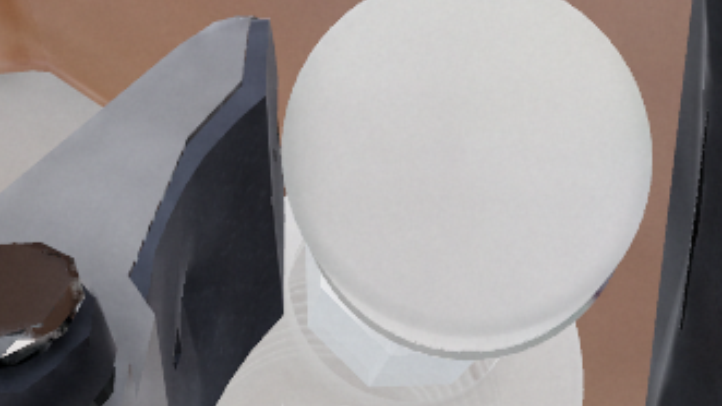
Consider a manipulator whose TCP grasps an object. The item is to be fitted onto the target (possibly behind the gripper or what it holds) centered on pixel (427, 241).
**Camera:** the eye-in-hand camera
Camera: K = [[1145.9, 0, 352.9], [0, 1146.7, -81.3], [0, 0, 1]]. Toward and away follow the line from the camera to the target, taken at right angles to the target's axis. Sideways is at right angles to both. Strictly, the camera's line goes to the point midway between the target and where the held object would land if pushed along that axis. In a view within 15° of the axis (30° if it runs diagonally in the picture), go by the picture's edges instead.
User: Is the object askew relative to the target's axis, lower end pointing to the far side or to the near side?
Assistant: Far side
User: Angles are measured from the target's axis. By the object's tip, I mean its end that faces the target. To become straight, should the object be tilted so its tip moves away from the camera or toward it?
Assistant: It should be tilted so its tip moves toward the camera.
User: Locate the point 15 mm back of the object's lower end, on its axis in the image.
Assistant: x=462, y=151
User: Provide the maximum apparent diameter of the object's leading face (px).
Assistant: 335 px
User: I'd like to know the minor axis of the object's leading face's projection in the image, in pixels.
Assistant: 326 px
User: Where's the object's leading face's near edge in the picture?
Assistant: x=380, y=335
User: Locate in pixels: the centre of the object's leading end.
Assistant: x=463, y=185
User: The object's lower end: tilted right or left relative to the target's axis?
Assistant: Right
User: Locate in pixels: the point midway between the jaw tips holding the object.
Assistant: x=462, y=79
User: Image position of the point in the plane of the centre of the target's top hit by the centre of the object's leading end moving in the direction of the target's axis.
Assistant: x=429, y=242
